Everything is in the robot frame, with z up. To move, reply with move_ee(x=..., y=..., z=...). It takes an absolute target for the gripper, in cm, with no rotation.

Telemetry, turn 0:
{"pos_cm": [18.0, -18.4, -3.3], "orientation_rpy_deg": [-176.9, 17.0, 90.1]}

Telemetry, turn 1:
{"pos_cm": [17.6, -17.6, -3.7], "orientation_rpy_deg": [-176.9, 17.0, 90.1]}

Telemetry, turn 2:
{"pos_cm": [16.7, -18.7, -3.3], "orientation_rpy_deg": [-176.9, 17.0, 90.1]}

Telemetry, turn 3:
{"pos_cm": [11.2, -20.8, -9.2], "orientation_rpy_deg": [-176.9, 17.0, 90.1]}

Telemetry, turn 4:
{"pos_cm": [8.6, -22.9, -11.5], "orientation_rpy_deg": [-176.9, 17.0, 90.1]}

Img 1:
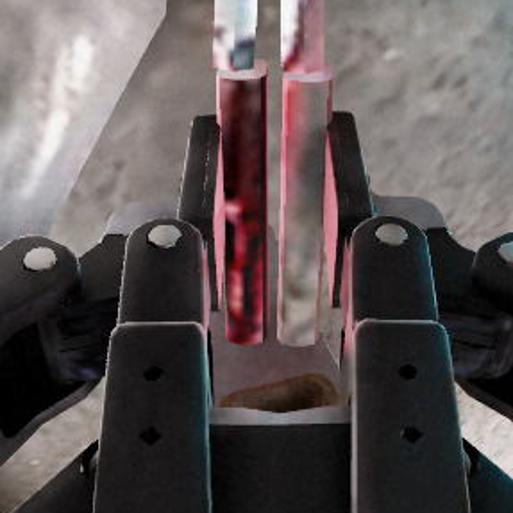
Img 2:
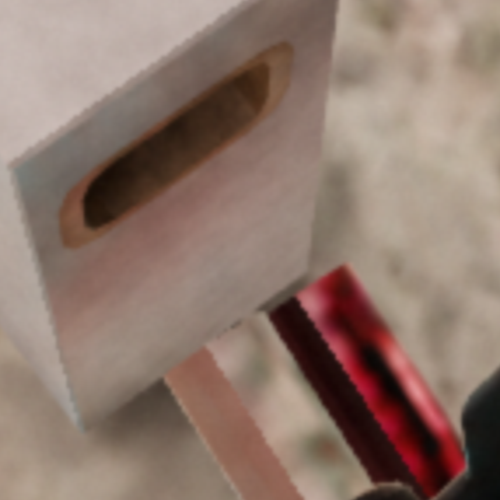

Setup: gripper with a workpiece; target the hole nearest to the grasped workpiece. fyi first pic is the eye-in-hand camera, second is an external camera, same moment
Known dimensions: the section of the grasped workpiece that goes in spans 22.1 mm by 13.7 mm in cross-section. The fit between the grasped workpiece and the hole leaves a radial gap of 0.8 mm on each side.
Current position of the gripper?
[8.6, -22.9, -11.5]
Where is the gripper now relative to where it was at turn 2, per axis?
[-8.1, -4.2, -8.2]
